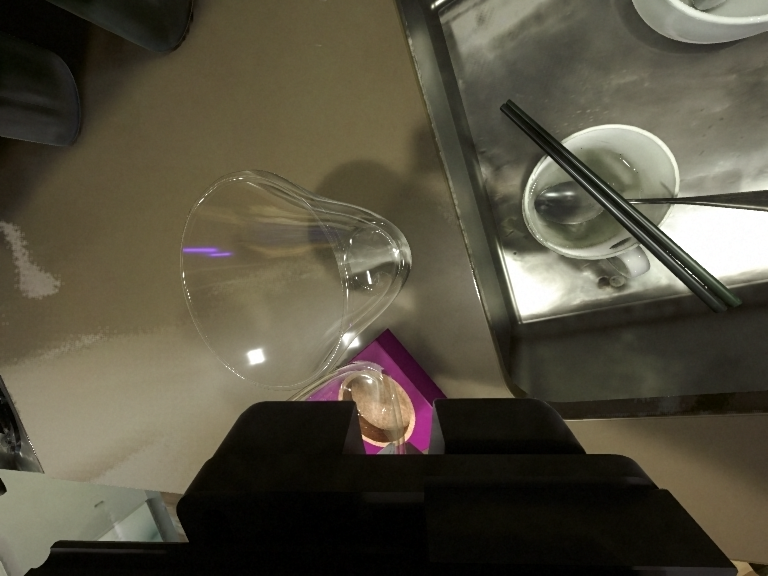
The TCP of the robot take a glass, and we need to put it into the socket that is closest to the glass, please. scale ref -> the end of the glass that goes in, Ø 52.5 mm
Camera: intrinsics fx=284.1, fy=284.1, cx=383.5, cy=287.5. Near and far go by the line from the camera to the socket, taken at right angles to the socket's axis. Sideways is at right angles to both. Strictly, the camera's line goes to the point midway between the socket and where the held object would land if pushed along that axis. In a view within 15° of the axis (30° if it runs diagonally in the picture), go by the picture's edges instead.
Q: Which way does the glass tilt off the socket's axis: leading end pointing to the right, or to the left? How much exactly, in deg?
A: left, 9 degrees
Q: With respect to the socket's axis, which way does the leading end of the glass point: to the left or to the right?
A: left
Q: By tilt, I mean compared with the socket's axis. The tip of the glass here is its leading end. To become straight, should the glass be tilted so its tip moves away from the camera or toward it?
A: It should be tilted so its tip moves toward the camera.
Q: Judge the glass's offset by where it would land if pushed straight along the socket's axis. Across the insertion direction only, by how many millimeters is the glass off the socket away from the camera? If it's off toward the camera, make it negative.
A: -13.2 mm
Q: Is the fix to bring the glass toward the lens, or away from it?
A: Away from the lens, 13.2 mm.
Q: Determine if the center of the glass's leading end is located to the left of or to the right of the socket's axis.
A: left
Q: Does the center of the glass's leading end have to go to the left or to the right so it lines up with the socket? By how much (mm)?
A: right, 14.8 mm
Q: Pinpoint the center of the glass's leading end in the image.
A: [364, 388]
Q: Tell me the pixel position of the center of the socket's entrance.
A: [374, 409]
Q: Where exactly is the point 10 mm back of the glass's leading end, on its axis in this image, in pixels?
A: [361, 396]
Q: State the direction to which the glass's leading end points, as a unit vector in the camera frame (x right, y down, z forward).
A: [0.17, -0.17, 0.97]
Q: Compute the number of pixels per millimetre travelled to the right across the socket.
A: 1.4
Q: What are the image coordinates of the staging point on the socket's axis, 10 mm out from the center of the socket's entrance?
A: [369, 417]
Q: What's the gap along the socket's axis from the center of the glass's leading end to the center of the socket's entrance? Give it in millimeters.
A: 5.8 mm
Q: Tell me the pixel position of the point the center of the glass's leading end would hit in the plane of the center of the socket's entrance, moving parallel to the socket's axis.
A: [368, 384]
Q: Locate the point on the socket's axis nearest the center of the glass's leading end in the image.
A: [371, 413]
